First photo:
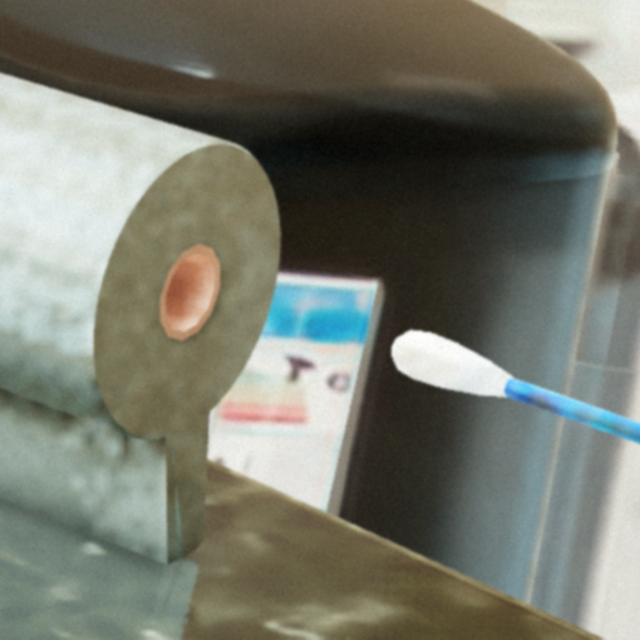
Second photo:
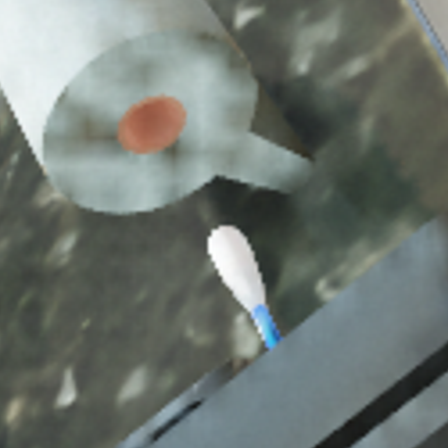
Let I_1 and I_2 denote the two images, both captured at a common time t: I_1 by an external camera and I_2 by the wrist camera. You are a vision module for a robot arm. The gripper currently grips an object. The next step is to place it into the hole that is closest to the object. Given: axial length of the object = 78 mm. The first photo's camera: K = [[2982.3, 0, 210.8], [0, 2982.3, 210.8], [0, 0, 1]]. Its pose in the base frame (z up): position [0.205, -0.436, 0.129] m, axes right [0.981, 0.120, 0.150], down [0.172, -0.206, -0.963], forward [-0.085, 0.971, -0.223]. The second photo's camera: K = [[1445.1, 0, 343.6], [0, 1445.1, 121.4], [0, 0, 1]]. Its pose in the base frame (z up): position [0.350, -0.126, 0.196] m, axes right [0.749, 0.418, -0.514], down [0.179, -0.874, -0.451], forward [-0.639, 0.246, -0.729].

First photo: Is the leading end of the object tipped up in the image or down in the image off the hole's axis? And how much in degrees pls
Up, 1°
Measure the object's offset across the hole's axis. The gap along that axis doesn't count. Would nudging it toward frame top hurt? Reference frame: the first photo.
Yes
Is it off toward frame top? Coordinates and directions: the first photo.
Yes
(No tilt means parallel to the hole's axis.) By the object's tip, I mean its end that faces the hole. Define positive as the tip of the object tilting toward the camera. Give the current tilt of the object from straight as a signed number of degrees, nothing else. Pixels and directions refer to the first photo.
-4
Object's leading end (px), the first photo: (396, 346)
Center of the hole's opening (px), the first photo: (190, 292)
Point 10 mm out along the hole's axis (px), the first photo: (255, 314)
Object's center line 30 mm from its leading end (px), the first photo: (608, 421)
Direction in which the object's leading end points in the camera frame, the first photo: [-0.75, -0.25, 0.61]
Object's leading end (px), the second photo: (220, 231)
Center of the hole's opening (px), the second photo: (152, 125)
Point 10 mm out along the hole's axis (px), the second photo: (174, 161)
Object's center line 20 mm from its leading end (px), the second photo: (267, 327)
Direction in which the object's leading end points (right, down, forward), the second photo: [-0.39, -0.63, 0.67]
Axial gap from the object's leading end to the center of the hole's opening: 29.7 mm
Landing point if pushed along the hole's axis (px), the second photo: (151, 117)
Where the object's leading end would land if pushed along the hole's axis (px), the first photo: (197, 280)
